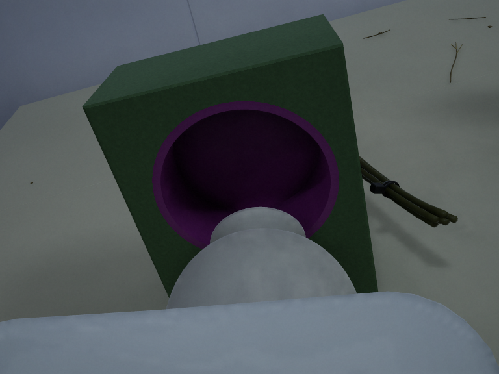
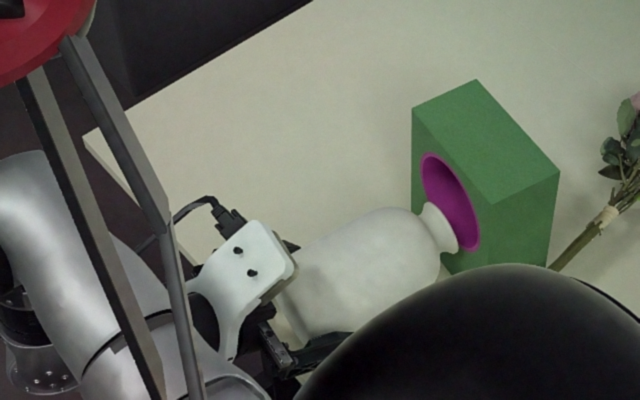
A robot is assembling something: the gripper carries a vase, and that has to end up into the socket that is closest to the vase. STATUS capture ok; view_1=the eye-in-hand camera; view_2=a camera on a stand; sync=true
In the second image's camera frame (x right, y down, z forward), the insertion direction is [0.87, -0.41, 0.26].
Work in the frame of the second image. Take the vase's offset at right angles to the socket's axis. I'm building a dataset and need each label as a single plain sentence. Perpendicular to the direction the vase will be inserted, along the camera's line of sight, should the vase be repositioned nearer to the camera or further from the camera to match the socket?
It should be repositioned nearer to the camera.

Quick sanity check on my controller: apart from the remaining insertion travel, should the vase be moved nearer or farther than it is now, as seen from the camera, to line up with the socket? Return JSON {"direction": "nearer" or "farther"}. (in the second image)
{"direction": "nearer"}

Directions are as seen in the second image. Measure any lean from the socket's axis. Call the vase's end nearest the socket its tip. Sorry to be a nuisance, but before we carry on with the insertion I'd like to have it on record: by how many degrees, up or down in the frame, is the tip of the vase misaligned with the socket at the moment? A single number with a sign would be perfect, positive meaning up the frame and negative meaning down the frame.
+3°

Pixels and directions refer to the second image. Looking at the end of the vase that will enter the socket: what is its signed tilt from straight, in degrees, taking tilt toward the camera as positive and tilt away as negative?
4°

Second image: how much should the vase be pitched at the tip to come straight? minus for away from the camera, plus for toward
-4°

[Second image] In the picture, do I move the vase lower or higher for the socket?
Move it higher in the picture.

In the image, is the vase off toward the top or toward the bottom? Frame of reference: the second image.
Bottom

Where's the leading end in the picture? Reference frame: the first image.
(258, 243)

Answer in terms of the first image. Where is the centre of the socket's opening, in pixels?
(245, 188)

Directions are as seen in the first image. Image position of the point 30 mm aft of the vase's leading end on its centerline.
(260, 292)

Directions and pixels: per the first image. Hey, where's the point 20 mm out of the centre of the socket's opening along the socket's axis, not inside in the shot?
(244, 212)

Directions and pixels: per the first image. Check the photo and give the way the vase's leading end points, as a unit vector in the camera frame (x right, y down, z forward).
[-0.03, -0.59, 0.81]

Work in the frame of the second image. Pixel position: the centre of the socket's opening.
(449, 202)

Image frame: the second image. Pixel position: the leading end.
(442, 227)

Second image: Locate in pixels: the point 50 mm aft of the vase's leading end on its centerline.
(388, 257)

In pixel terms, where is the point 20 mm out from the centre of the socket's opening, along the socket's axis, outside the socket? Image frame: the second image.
(427, 213)

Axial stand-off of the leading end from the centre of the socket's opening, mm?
5.0 mm

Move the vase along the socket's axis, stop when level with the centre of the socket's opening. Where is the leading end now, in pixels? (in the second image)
(447, 224)

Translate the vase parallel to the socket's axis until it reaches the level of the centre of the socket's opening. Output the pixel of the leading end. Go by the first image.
(257, 237)

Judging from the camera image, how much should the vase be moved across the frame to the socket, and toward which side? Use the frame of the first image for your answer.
5.9 mm toward the left
